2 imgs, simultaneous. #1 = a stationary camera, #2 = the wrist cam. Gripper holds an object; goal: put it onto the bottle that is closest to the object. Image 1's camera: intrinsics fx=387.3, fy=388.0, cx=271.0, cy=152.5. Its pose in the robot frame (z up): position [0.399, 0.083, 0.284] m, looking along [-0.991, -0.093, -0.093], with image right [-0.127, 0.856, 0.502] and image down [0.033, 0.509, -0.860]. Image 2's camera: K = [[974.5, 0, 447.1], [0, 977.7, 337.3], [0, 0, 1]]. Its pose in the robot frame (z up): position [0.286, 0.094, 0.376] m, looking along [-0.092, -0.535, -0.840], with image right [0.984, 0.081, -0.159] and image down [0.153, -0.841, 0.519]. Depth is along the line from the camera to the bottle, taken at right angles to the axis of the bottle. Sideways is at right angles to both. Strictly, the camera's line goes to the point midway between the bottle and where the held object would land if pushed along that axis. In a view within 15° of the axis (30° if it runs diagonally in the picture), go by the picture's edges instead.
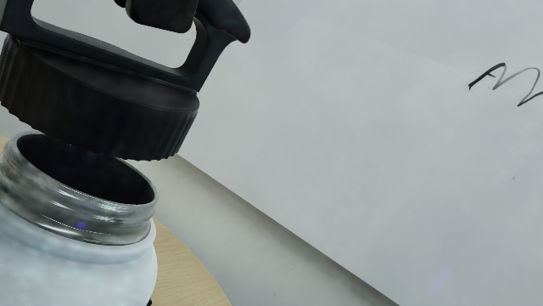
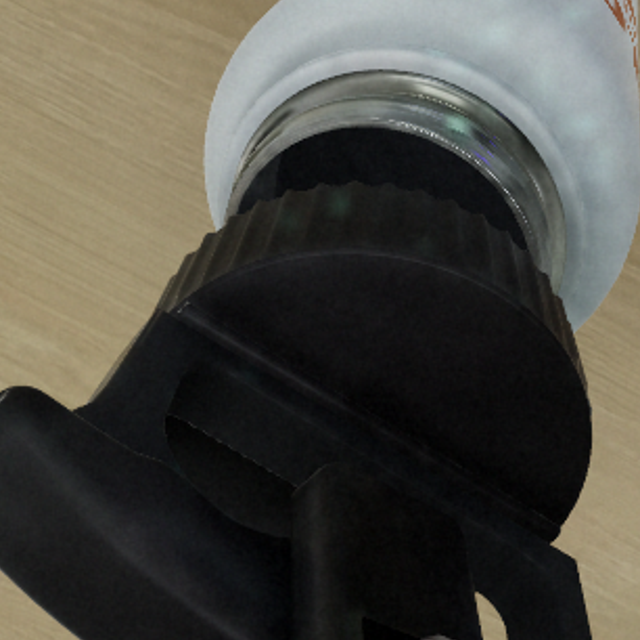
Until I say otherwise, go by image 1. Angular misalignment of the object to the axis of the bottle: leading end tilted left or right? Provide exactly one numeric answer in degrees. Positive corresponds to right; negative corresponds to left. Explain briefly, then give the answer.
Leading end at (96, 115)
30 mm back along its center line: (124, 43)
If it were straight, that would be at (133, 46)
The difference has a component of 9.0 px left
At about 2.95 px/mm, that's 9.0 / 2.95 = 3.1 mm
Its tail end leans asin(3.1 / 30) = 6° that way, so its leading end points right
=> 6
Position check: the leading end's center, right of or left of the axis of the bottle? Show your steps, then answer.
Leading end at (96, 115), bottle at (92, 166)
Gap along the axis ≈ 19.1 mm
Pushed straight on, it lands at (74, 157)
Its miss has a component of 20.8 px left
Scale that way ≈ 2.76 px/mm
Offset = 20.8 / 2.76 = 7.5 mm
=> Left
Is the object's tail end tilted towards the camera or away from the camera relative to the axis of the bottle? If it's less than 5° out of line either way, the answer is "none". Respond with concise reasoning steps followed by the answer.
If it were straight, the object would be seen about 78° from end-on
It's seen about 69° from end-on
Its tail end leans 78 - 69 = 9° towards the camera, so its leading end points away from the camera
=> Towards
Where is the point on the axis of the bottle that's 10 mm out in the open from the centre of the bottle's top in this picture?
(104, 145)
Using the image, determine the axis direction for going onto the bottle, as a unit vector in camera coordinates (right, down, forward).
[-0.50, 0.86, 0.09]
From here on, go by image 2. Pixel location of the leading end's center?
(364, 373)
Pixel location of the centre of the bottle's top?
(378, 276)
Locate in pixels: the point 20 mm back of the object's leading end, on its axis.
(359, 454)
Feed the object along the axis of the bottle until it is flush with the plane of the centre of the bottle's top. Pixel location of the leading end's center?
(389, 314)
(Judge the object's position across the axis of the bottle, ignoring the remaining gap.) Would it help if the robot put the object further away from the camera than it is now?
No
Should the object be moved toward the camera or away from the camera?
toward the camera
